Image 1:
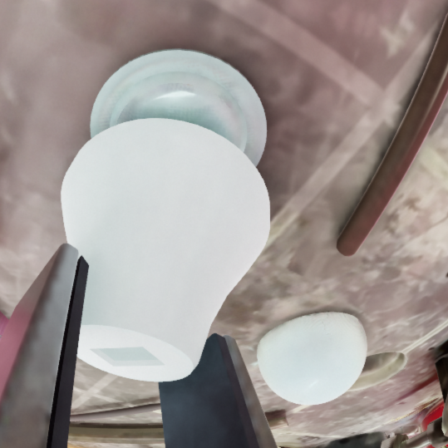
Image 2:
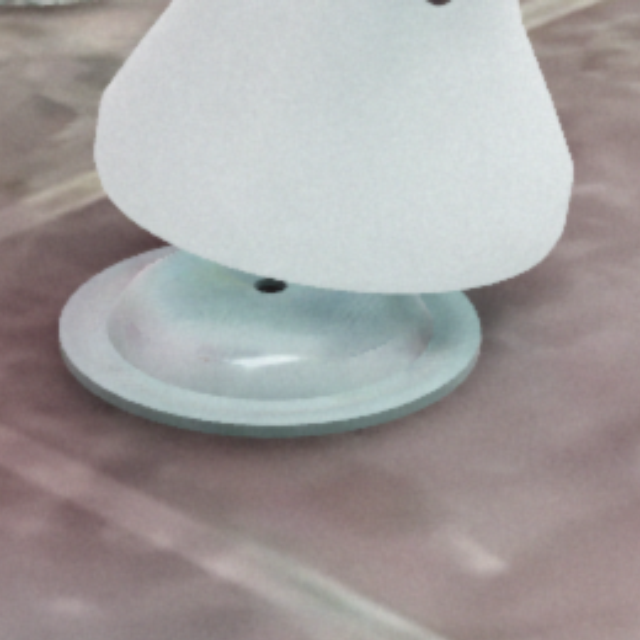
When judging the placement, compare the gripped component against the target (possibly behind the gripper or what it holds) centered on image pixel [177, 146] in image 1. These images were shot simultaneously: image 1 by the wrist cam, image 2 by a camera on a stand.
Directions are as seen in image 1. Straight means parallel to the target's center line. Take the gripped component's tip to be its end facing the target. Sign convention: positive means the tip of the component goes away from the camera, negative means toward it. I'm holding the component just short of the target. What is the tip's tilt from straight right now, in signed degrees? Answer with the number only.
-5

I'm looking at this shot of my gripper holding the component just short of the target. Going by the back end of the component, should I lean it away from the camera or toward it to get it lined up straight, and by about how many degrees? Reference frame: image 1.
Toward the camera, 5°

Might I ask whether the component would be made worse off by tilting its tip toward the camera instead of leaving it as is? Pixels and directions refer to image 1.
Yes

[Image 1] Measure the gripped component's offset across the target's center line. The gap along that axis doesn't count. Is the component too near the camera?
No

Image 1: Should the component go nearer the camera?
Yes

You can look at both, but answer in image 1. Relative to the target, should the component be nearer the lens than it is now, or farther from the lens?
Nearer

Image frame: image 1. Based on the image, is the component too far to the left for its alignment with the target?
Yes

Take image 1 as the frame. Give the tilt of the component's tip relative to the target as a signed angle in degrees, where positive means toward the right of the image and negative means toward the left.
+6°

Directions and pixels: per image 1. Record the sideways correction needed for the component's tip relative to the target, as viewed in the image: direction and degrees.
Left, 6°
